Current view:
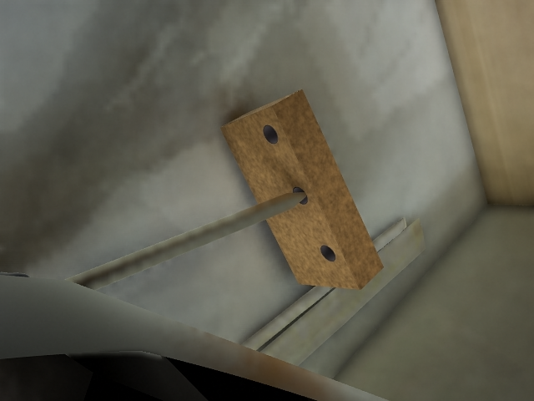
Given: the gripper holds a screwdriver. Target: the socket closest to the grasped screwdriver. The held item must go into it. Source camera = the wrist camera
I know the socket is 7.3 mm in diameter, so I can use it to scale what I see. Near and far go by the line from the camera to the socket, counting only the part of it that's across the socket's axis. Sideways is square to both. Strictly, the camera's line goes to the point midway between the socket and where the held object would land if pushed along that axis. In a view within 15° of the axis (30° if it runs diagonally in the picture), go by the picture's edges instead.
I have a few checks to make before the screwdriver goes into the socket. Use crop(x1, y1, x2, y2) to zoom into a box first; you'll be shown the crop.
crop(230, 140, 350, 260)
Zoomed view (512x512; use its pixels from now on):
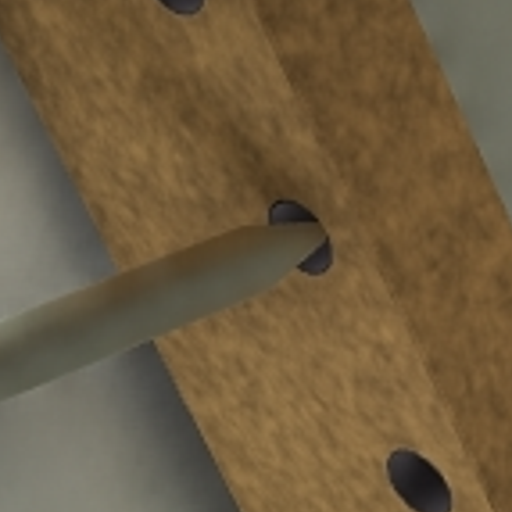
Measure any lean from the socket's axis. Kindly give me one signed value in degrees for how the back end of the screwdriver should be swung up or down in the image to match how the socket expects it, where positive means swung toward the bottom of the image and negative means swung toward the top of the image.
+11.2°
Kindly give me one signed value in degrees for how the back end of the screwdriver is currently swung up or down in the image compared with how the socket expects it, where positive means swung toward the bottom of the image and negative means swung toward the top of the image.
-11.2°
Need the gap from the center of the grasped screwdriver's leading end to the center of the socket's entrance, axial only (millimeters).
1.2
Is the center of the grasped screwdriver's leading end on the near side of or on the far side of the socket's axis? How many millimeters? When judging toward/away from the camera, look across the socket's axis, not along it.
4.6 mm to the near side
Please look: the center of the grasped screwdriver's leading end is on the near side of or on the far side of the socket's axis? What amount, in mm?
4.6 mm to the near side
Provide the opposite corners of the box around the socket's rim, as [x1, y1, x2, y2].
[270, 203, 329, 271]
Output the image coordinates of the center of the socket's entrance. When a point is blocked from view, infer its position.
(299, 237)
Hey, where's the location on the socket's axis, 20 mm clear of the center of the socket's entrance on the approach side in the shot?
(150, 345)
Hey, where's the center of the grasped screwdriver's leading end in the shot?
(319, 232)
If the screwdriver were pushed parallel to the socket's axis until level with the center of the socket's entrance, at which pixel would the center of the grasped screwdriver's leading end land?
(328, 226)
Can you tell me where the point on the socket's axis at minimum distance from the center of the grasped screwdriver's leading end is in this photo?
(290, 243)
